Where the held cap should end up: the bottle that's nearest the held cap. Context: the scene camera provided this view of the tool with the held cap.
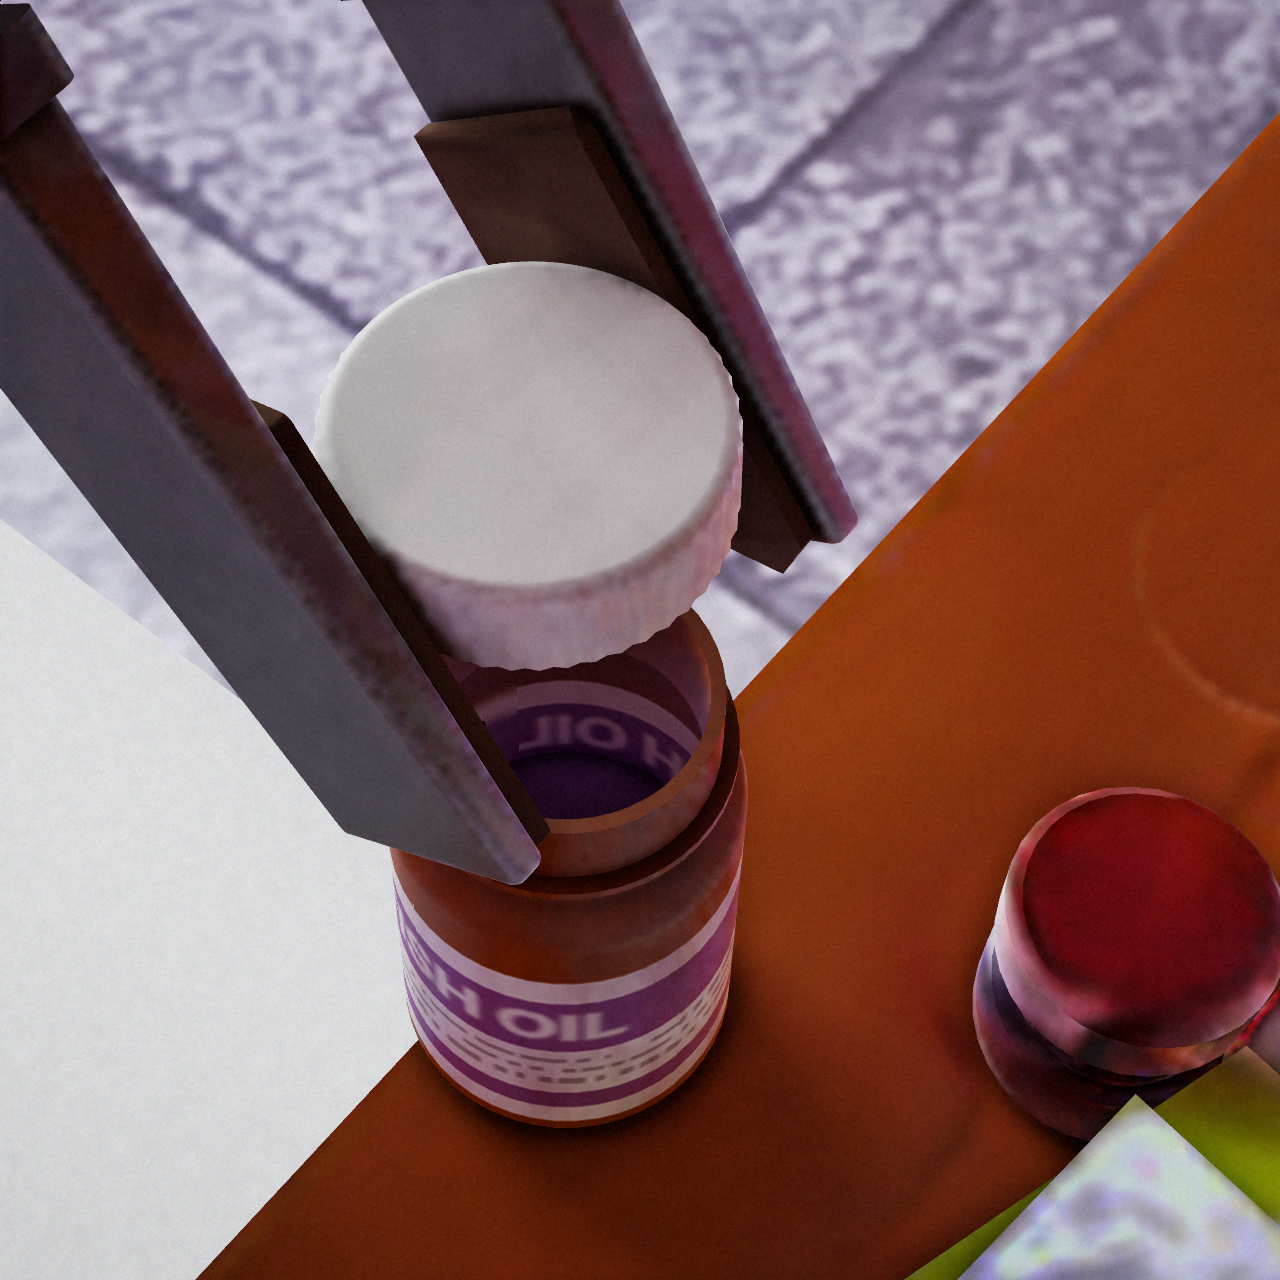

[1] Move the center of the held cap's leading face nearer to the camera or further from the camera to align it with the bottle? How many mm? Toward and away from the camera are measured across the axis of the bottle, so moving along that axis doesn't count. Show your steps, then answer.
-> Leading end at (531, 494), bottle at (565, 690)
Gap along the axis ≈ 30.5 mm
Pushed straight on, it lands at (535, 669)
Its miss has a component of 21.4 px further from the camera
Scale that way ≈ 8.97 px/mm
Offset = 21.4 / 8.97 = 2.4 mm
Answer: nearer, 2.4 mm
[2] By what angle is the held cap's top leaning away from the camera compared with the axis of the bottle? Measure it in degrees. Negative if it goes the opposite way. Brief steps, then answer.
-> Leading end at (531, 494)
10 mm back along its center line: (527, 426)
If it were straight, that would be at (530, 429)
The difference has a component of 3.4 px further from the camera
At about 9.63 px/mm, that's 3.4 / 9.63 = 0.4 mm
Its top leans asin(0.4 / 10) = 2° that way, so its leading end points nearer to the camera
Answer: +2
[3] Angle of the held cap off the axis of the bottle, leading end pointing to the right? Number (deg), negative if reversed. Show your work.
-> Leading end at (531, 494)
10 mm back along its center line: (527, 426)
If it were straight, that would be at (530, 429)
The difference has a component of 2.4 px to the left
At about 11.71 px/mm, that's 2.4 / 11.71 = 0.2 mm
Its top leans asin(0.2 / 10) = 1° that way, so its leading end points to the right
Answer: +1
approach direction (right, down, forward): [-0.02, 0.51, 0.86]
